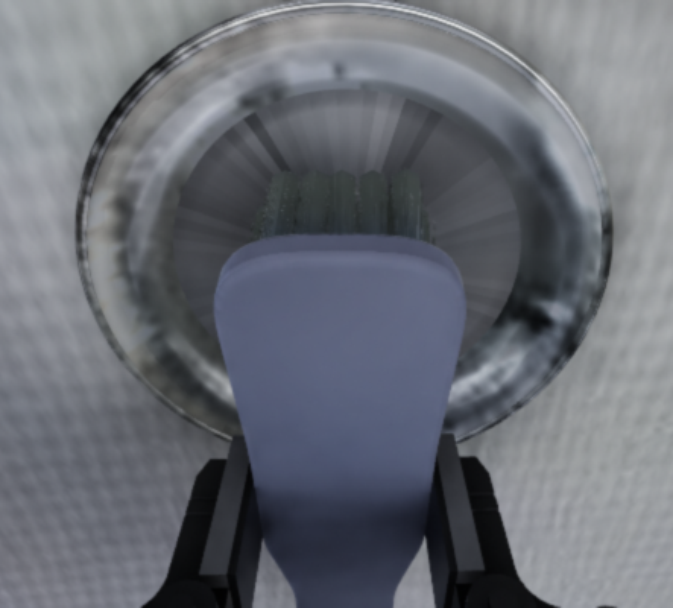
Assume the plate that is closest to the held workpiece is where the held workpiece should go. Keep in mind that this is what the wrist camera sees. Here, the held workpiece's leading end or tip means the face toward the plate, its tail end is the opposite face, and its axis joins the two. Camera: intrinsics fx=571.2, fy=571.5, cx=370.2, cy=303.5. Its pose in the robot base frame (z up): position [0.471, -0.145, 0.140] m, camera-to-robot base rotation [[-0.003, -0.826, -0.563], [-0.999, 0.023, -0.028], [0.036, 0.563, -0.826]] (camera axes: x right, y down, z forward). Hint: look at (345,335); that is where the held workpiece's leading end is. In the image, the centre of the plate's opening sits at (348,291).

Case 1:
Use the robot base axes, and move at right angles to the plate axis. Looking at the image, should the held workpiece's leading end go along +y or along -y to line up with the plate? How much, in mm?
-y, 0.8 mm

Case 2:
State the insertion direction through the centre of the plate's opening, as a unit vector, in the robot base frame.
[0.00, 0.00, -1.00]
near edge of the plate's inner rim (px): (348,13)

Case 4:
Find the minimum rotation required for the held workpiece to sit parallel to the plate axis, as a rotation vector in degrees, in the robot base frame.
[1, 9, 0]
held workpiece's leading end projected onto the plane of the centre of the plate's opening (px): (345,292)

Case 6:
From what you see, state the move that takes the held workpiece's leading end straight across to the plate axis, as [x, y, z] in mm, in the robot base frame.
[0.1, -0.8, 0.0]

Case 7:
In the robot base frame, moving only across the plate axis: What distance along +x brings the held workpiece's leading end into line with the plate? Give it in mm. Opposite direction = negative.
0.1
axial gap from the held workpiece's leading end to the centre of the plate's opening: 18.5 mm
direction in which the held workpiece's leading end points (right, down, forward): [-0.02, -0.69, 0.73]

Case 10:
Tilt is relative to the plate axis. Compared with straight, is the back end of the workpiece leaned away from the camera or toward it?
Away from the camera

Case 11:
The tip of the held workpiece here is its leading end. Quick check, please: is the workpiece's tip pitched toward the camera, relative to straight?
Yes
